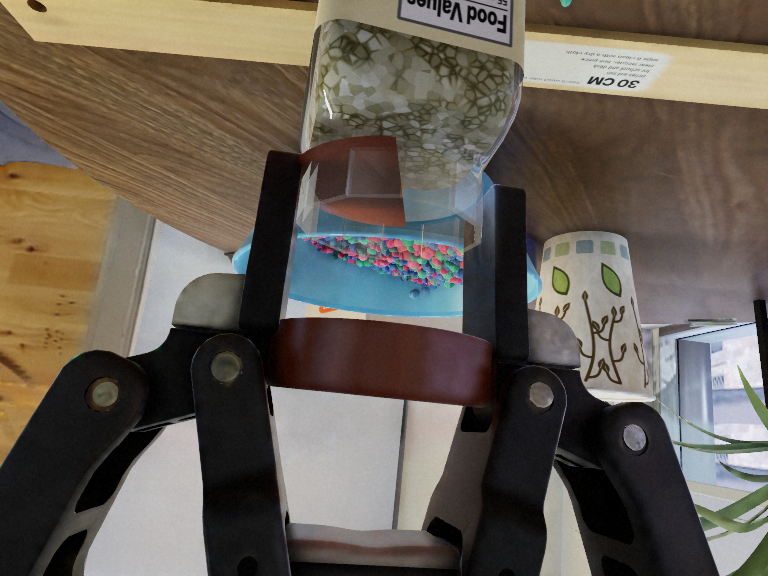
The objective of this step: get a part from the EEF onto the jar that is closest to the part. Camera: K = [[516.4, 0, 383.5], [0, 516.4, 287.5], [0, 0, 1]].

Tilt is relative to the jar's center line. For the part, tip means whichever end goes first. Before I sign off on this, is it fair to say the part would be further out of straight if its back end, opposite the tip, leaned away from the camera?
Yes

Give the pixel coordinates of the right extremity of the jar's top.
(482, 240)

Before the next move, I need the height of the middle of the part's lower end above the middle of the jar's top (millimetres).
21 mm

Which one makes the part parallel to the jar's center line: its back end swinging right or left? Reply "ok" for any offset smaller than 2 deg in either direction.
ok

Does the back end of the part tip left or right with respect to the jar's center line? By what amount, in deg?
Left, 0.6 deg

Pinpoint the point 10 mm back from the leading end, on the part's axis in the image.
(376, 385)

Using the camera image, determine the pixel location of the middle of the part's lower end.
(381, 336)

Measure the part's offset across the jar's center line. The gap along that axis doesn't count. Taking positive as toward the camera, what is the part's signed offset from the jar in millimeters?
-3 mm

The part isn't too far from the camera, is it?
Yes, it is.

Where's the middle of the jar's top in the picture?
(389, 232)

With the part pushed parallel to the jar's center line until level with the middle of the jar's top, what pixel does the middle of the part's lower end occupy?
(389, 238)

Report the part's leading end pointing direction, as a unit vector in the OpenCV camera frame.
[0.09, -0.97, 0.21]
